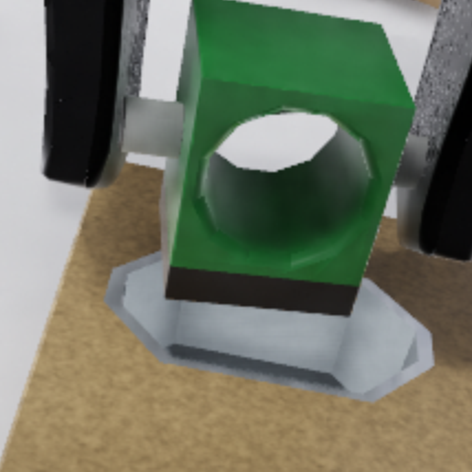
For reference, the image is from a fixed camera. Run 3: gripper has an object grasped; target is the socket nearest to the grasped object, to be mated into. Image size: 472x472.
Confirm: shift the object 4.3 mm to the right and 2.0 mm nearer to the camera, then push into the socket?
Yes. It's already straight, so go ahead.
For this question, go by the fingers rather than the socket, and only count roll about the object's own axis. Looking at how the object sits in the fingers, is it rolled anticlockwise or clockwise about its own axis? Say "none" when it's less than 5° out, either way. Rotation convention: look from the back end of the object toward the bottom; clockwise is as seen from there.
Anticlockwise
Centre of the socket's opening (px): [272, 317]
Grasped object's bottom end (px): [251, 259]
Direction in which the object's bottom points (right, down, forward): [-0.21, 0.73, 0.65]
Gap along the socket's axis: 6.2 mm
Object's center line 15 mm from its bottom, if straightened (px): [276, 152]
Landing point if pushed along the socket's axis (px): [241, 299]
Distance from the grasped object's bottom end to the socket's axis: 4.8 mm
